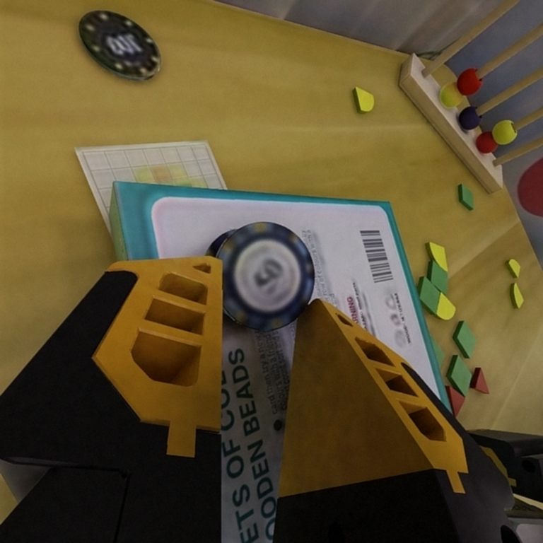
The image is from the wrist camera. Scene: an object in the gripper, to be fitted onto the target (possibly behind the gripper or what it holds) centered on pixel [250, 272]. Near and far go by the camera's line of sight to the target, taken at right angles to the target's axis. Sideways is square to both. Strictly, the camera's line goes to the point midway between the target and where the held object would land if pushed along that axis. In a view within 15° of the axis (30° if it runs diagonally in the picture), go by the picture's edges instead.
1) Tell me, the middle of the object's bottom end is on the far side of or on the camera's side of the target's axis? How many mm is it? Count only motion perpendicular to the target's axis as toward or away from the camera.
Camera's side, 3.4 mm
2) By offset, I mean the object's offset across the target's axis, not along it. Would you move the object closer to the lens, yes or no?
No
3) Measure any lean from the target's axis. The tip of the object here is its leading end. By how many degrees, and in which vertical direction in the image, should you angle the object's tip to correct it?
6.3° down
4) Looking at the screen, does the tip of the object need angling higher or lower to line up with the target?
Lower
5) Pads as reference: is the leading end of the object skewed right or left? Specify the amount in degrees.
Hard to tell from this view: somewhere between 24.0° left and 5.0° right. A closer look or another angle would help.
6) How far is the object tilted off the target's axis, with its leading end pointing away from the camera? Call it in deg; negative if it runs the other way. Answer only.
12.5
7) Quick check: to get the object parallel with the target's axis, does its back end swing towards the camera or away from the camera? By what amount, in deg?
Away, 12.5°
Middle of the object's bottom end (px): [265, 276]
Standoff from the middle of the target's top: 14.6 mm
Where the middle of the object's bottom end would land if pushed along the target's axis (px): [247, 283]
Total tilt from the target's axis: 14.0°
